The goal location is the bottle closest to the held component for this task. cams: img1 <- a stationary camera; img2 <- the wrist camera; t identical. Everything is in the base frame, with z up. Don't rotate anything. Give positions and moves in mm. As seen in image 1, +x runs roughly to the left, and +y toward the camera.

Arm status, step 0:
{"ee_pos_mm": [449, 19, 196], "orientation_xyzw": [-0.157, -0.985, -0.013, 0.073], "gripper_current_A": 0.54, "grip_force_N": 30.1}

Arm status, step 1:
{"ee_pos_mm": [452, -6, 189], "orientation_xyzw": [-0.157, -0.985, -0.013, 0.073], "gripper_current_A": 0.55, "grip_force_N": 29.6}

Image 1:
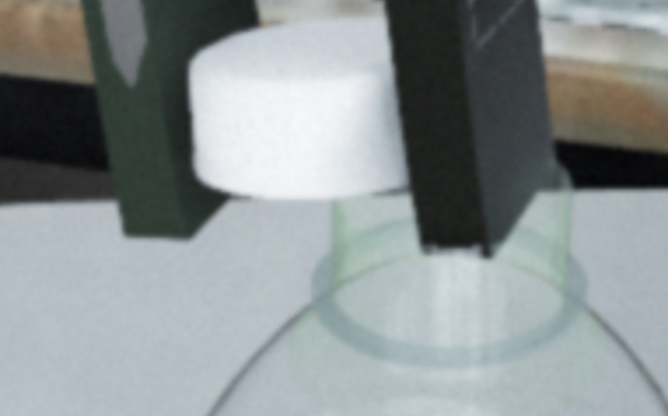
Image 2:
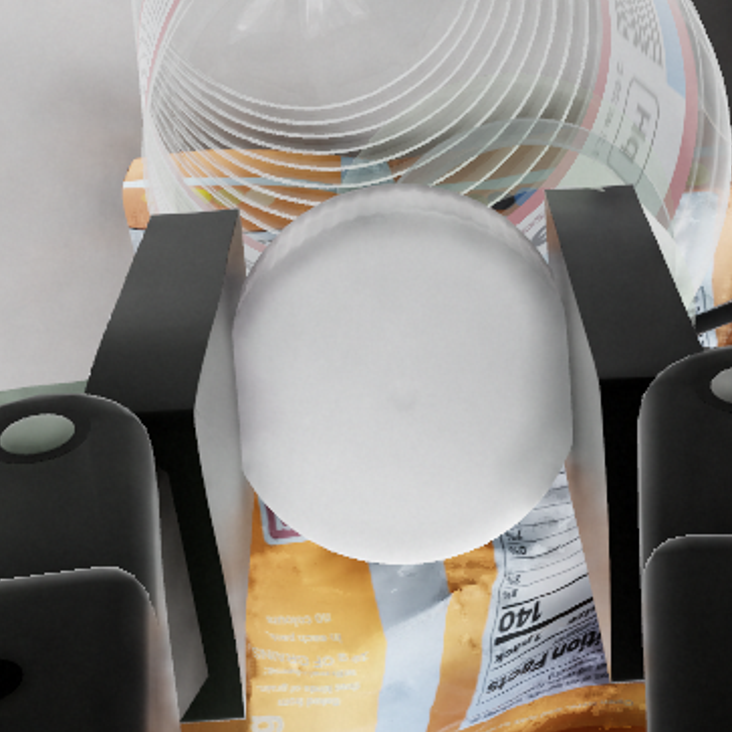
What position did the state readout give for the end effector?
[452, -6, 189]
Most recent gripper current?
0.55 A
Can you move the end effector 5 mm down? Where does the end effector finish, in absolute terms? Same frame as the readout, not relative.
[452, -6, 184]
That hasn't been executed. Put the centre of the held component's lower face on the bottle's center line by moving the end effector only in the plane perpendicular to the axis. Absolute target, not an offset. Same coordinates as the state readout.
[440, -2, 189]
